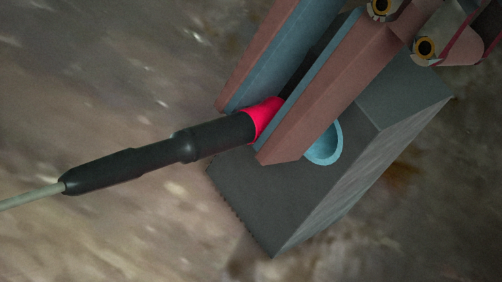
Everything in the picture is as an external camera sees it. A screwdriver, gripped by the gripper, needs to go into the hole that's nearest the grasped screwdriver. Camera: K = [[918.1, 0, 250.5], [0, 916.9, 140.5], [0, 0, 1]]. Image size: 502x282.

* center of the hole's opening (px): (315, 132)
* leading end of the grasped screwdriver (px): (279, 116)
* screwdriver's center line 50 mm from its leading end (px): (160, 154)
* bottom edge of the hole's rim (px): (327, 158)
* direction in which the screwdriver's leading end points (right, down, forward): [0.74, -0.25, 0.63]
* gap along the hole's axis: 8.6 mm
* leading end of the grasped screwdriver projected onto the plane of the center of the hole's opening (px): (296, 108)
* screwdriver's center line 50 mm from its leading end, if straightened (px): (165, 165)
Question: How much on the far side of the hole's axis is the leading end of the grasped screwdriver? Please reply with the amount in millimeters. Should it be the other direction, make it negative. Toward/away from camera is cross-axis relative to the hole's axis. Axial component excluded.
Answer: +4.0
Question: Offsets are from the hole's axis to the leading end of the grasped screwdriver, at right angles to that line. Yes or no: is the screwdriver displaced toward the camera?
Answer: No
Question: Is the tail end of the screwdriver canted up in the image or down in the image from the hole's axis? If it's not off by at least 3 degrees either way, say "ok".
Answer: up
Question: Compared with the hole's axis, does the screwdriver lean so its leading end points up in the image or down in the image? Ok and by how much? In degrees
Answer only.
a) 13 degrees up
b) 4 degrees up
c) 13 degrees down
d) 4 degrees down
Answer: d
